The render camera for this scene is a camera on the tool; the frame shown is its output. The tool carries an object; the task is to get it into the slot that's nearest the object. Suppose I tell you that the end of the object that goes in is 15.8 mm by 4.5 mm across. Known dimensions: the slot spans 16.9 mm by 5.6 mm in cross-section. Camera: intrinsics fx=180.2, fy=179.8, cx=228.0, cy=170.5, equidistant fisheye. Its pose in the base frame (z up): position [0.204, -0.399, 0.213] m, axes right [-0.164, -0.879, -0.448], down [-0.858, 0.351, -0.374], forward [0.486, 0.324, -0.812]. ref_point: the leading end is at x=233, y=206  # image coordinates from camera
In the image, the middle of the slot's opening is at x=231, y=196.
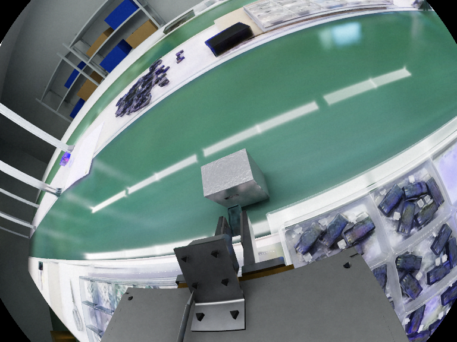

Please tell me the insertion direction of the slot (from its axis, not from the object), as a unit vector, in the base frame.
[1.00, 0.00, 0.00]
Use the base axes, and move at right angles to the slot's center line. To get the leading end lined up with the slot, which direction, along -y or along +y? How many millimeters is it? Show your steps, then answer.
Move right ≈ -0.2 mm, along [0.00, -0.93, -0.38]
Move to the far side ≈ -1.7 mm, along [0.00, 0.38, -0.93]
y: -0.2 × -0.93 + -1.7 × 0.38 = -0.5 mm
Final answer: -y, 0.5 mm
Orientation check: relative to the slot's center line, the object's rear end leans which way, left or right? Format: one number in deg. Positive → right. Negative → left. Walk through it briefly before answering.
Leading end at x=233, y=206
30 mm back along its center line: x=238, y=232
If it were straight, that would be at x=238, y=232
The difference has a component of 0.3 px right
At about 0.97 px/mm, that's 0.3 / 0.97 = 0.3 mm
Its rear end leans asin(0.3 / 30) = 1° that way, so its leading end points left
Final answer: 1
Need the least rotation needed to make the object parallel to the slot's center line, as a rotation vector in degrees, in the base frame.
[0, -1, -1]
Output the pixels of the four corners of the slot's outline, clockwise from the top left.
x=223, y=198, x=237, y=193, x=239, y=195, x=225, y=199
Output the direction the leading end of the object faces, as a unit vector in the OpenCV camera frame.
[-0.17, -0.85, 0.50]
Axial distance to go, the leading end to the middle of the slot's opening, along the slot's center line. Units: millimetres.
10.4 mm
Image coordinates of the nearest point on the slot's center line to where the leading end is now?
x=233, y=205
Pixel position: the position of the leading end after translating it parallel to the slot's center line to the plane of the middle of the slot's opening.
x=231, y=197
